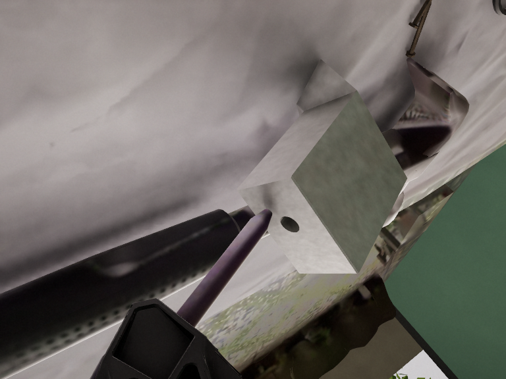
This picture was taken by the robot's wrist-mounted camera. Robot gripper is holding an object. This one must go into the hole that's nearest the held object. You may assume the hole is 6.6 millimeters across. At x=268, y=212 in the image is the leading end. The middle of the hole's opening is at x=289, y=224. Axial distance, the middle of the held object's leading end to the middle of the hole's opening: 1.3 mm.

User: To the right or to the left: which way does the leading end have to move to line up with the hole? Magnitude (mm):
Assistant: right, 7.4 mm
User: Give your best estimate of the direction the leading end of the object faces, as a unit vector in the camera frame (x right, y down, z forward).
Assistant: [0.52, -0.63, 0.58]
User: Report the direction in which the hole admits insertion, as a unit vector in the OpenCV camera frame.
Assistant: [0.52, -0.63, 0.57]
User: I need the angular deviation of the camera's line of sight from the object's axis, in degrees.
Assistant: 56 degrees
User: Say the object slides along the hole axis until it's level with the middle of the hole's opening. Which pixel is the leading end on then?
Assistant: x=270, y=209
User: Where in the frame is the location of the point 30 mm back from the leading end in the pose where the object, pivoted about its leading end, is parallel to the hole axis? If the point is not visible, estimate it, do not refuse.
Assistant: x=210, y=288
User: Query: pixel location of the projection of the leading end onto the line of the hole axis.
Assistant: x=287, y=227
